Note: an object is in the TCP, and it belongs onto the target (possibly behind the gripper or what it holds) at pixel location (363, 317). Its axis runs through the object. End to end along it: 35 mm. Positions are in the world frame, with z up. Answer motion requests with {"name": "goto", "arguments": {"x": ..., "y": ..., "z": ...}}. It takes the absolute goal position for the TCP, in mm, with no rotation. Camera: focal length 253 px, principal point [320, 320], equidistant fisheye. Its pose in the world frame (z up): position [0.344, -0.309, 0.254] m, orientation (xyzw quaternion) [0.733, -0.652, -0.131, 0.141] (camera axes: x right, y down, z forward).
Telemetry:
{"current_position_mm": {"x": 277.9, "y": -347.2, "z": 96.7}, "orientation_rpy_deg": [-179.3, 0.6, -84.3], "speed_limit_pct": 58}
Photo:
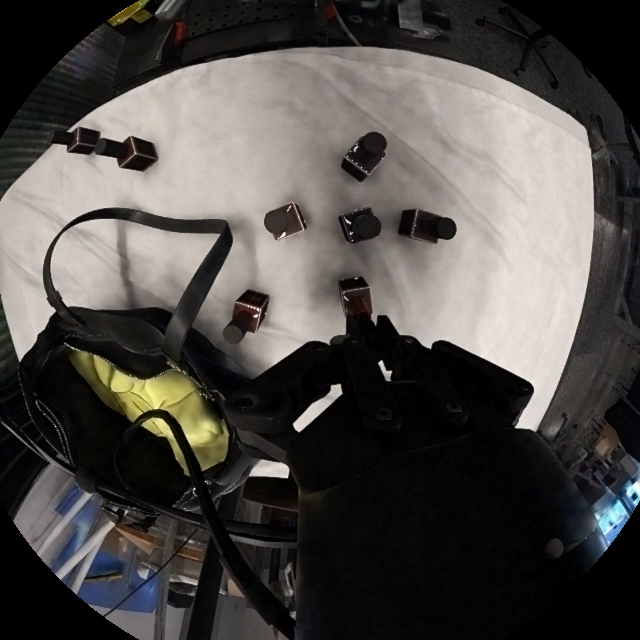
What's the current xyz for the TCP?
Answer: {"x": 277.9, "y": -347.2, "z": 96.7}

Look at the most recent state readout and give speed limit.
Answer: 58%

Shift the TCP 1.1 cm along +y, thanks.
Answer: {"name": "goto", "arguments": {"x": 277.9, "y": -336.2, "z": 96.7}}
